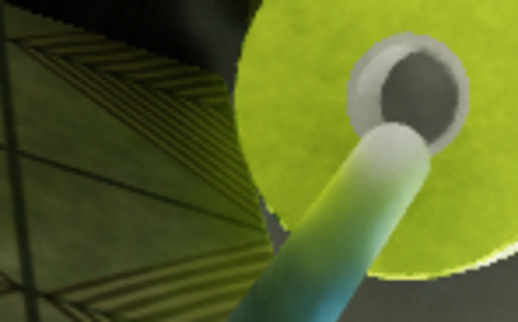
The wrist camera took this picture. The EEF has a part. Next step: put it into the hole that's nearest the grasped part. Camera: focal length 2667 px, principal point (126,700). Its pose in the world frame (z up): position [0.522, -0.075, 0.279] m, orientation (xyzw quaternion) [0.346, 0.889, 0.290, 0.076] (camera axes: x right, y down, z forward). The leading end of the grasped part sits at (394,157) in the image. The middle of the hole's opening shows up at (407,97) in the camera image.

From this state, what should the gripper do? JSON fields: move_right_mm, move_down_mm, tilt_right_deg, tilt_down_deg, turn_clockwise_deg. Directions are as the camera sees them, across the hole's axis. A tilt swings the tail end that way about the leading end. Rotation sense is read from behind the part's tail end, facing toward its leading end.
{"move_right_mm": 0.1, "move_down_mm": -5.4, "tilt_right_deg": -1, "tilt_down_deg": -14, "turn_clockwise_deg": 0}
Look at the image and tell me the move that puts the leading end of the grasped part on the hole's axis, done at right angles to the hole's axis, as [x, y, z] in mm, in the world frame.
[-3.5, -3.6, -2.1]
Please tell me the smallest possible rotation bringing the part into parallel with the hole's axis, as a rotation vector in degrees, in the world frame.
[11, -7, -4]
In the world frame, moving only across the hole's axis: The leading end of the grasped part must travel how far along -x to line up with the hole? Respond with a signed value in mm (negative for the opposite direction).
+4
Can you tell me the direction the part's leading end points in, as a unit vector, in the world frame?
[-0.14, 0.32, -0.94]
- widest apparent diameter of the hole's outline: 108 px
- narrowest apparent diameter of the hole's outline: 102 px
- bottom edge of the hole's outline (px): (406,150)
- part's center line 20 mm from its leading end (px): (354,215)
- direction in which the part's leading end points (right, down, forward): [0.26, -0.42, 0.87]
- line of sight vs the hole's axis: 10°
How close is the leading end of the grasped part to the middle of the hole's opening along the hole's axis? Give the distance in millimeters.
Hard to tell when looking along the axis: roughly 0 to 12 mm. A look from the side would settle it.
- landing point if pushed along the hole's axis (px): (404,157)
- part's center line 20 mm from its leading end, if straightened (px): (352,158)
